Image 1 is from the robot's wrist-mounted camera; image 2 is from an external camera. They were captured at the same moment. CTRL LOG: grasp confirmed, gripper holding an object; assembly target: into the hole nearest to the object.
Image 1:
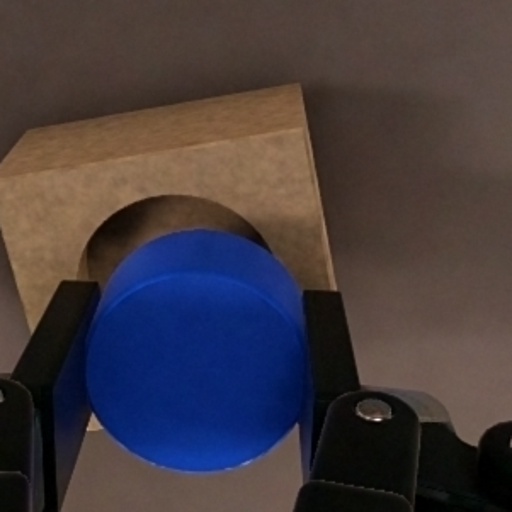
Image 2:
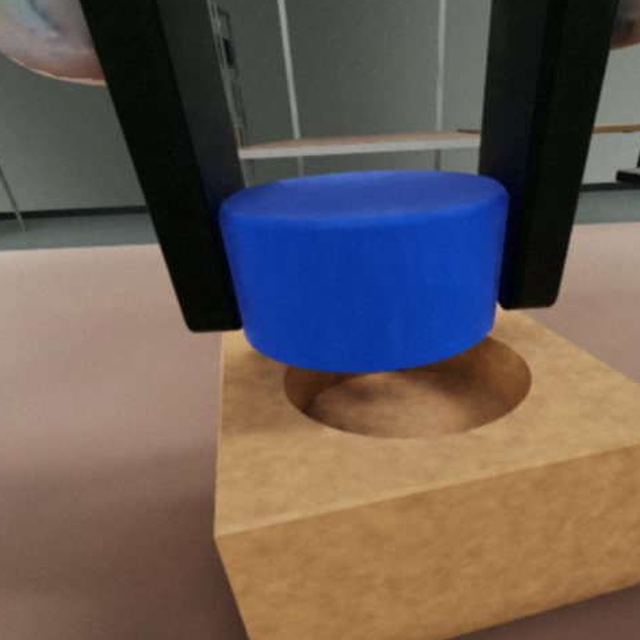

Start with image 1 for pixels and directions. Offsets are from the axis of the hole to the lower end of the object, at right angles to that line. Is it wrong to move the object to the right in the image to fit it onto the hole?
Yes

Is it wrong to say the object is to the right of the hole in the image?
No

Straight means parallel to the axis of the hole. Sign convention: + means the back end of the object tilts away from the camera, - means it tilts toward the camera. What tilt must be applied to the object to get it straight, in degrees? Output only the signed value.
+2

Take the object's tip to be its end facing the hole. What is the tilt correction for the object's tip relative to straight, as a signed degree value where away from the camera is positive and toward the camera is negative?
-2°

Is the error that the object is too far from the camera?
Yes

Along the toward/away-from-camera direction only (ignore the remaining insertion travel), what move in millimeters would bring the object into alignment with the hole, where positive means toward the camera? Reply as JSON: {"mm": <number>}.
{"mm": 2}

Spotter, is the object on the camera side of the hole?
No
